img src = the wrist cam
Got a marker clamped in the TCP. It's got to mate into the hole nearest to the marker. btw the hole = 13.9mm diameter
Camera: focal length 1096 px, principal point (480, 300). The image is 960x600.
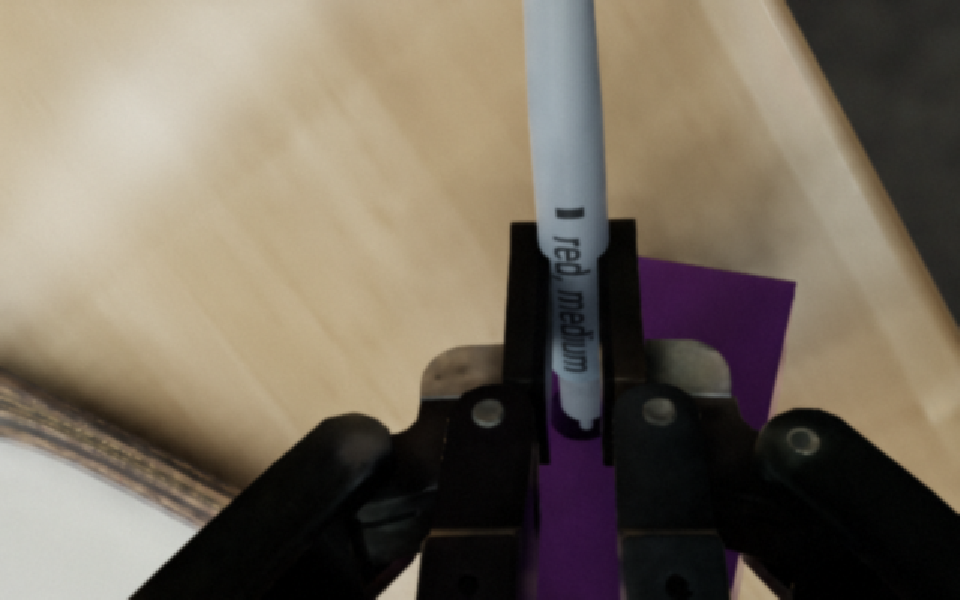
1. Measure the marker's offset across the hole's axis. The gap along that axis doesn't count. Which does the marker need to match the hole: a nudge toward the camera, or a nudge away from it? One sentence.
It needs a nudge away from the camera.
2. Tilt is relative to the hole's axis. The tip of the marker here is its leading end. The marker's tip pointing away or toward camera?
toward
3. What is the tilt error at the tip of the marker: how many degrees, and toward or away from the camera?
3° toward the camera
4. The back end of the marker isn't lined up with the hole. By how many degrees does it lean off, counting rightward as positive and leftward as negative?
+2°
